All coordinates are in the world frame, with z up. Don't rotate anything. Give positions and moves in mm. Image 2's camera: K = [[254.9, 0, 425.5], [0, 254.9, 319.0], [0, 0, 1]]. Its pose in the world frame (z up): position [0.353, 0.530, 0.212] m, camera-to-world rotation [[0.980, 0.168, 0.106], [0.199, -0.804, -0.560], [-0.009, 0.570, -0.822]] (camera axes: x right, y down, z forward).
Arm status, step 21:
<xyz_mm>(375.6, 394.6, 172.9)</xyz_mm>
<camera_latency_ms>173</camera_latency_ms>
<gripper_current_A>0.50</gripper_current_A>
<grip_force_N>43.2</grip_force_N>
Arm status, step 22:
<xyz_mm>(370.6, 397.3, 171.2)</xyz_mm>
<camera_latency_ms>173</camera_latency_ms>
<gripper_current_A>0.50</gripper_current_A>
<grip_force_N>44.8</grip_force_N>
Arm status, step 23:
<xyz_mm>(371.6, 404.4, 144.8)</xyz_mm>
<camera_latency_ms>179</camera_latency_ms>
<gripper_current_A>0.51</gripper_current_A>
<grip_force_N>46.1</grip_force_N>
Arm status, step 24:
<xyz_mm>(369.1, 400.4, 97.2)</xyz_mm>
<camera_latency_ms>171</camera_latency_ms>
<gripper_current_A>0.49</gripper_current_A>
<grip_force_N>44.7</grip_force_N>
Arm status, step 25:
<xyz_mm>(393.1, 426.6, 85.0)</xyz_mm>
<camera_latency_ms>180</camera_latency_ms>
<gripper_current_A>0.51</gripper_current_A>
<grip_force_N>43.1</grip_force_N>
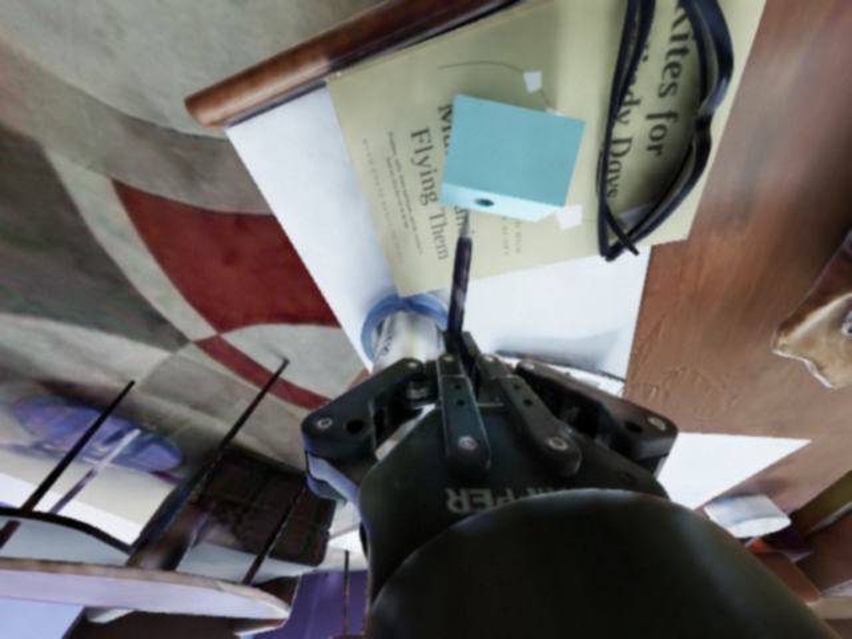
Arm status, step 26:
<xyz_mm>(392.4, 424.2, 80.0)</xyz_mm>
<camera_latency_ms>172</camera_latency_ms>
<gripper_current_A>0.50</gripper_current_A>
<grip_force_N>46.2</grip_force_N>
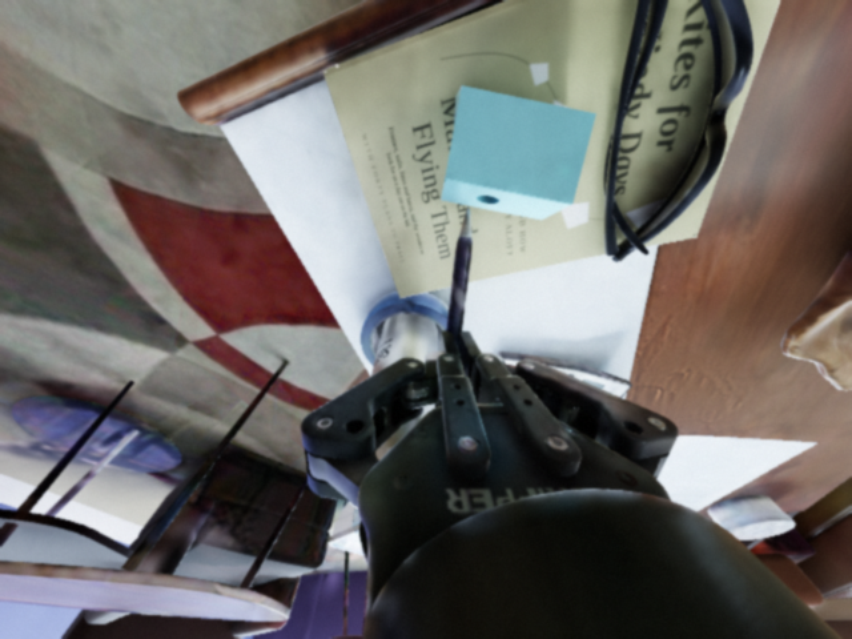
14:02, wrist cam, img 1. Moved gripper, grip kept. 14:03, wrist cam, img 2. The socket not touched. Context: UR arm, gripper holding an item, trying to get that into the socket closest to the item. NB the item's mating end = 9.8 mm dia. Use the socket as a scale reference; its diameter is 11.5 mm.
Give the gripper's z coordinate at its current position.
80.0

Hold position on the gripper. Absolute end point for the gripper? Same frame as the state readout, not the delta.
(392.4, 424.2, 80.0)
